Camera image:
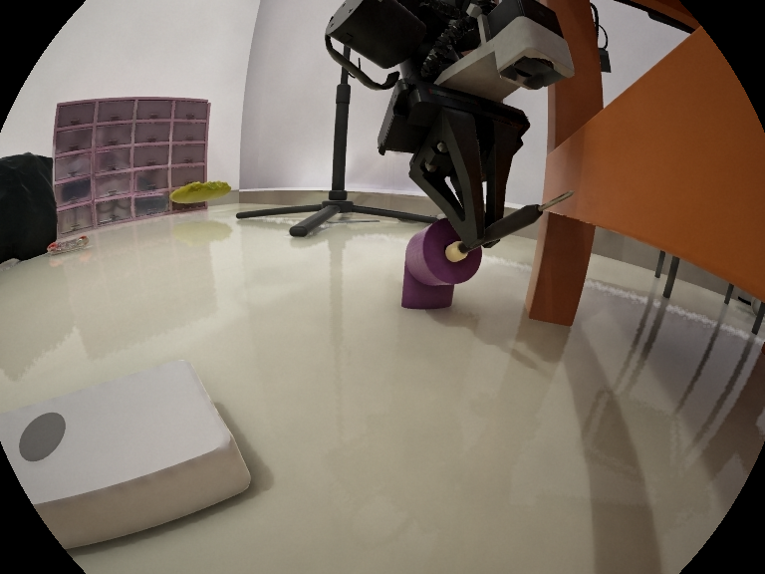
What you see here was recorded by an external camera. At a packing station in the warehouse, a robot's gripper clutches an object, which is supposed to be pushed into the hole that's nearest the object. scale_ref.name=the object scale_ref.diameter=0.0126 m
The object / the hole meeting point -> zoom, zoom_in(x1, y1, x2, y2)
zoom_in(390, 210, 490, 310)
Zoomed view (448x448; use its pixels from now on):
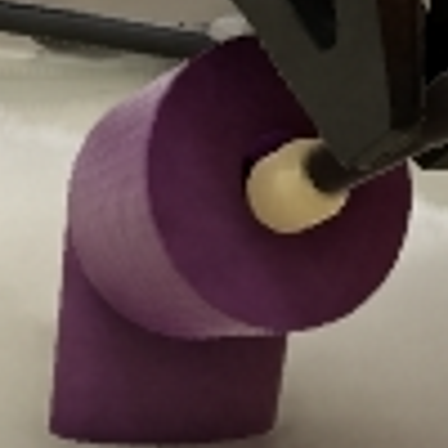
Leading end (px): [279, 195]
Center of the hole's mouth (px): [285, 179]
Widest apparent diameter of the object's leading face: 79 px
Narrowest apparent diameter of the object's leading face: 67 px
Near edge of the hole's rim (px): [243, 192]
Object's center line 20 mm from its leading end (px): [341, 163]
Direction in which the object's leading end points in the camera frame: [-0.24, 0.13, 0.96]
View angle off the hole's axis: 28°
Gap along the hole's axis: 0 mm
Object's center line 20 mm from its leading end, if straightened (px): [338, 178]
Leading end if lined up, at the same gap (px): [287, 179]
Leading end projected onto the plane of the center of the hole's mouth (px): [277, 196]
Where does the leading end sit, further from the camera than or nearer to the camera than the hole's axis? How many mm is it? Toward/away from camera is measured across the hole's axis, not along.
Nearer, 2 mm
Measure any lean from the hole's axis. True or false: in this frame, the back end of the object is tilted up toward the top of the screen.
True
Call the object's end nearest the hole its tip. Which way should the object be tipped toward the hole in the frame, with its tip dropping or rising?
rising
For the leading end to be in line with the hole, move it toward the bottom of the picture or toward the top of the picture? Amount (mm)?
Up, 2 mm
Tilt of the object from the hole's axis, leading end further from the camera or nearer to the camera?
Nearer
